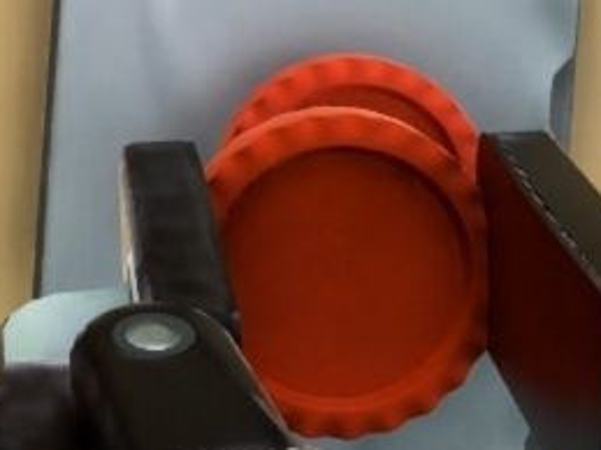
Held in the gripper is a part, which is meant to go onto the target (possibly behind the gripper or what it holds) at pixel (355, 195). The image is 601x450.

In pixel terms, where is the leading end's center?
[329, 263]
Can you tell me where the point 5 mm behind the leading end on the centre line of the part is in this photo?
[338, 276]
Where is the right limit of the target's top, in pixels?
[492, 194]
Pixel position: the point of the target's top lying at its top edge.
[356, 57]
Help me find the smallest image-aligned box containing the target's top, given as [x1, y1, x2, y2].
[218, 58, 490, 331]
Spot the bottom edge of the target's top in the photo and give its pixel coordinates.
[354, 331]
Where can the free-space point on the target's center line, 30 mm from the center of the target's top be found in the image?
[414, 248]
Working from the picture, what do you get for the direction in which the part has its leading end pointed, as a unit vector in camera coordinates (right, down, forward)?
[-0.02, -0.06, 1.00]
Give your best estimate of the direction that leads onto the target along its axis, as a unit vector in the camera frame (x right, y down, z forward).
[-0.02, -0.04, 1.00]
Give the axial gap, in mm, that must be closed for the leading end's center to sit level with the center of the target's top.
Can't tell exactly from nearly end-on: roughly 12 to 33 mm. A side view would help.
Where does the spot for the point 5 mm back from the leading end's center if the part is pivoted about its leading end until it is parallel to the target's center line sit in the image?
[338, 275]
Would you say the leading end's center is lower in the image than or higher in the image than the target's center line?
Lower
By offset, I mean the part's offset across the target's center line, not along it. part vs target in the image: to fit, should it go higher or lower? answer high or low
high
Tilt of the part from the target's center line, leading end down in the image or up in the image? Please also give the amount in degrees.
1° up
